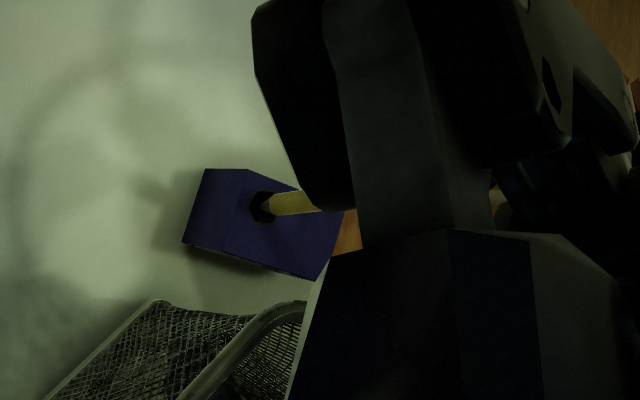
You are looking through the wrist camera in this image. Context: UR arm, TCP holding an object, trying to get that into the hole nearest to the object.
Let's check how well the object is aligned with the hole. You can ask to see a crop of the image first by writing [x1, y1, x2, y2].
[210, 140, 330, 260]
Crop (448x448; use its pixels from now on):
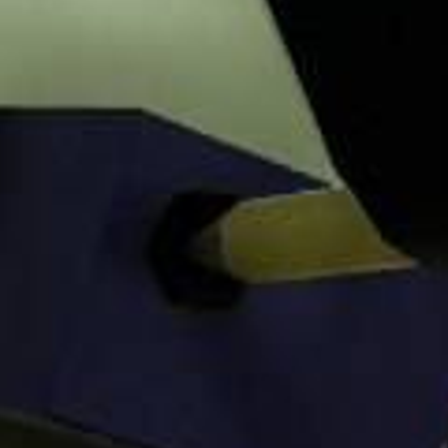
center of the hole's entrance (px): (205, 252)
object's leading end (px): (183, 251)
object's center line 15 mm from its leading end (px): (277, 239)
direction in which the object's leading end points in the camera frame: [-0.65, 0.08, 0.75]
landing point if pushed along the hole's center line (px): (178, 250)
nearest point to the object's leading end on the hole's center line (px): (209, 252)

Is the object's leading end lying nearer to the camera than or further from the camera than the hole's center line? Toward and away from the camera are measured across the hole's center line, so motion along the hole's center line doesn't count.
nearer

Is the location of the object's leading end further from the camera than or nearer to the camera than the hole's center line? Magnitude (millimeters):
2.9 mm nearer

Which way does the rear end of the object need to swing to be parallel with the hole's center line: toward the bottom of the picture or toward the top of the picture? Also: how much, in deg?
8° down

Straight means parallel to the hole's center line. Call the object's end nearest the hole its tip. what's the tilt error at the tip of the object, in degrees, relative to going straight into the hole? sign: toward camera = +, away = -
+7°
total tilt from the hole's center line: 11°
